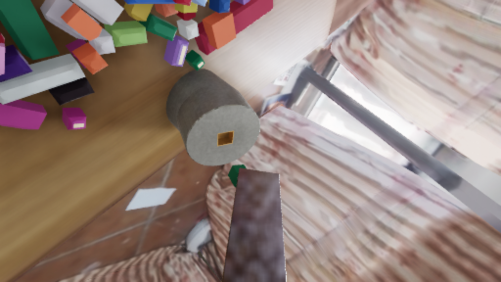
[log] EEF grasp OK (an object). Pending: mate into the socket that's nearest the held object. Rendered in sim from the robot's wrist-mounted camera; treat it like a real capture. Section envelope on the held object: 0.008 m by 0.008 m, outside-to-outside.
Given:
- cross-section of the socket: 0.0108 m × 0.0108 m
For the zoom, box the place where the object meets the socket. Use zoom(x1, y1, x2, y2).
zoom(160, 90, 260, 190)
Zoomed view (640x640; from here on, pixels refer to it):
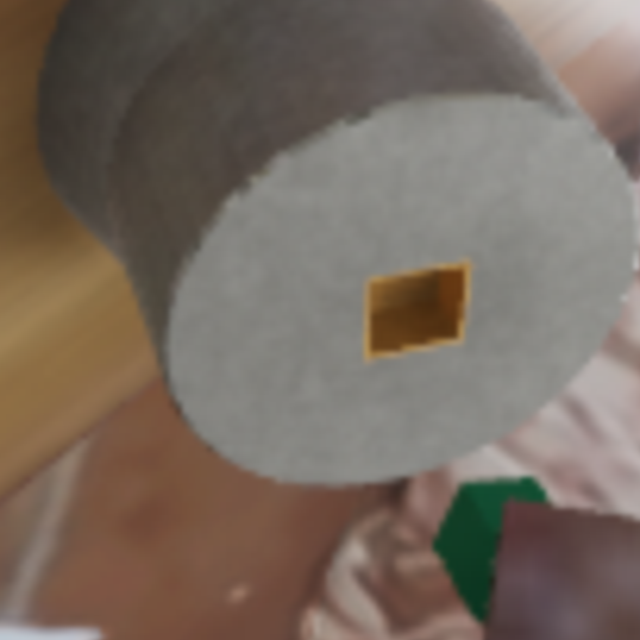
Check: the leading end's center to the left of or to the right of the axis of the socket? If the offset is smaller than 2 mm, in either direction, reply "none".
left
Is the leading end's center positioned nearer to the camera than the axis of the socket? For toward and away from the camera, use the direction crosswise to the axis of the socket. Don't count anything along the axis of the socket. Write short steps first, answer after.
Leading end at (483, 511), socket at (417, 311)
Gap along the axis ≈ 32.3 mm
Pushed straight in, it lands at (368, 288)
Its miss has a component of 42.3 px nearer to the camera
Scale that way ≈ 6.56 px/mm
Offset = 42.3 / 6.56 = 6.4 mm
Answer: yes
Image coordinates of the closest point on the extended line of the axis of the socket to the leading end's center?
(534, 528)
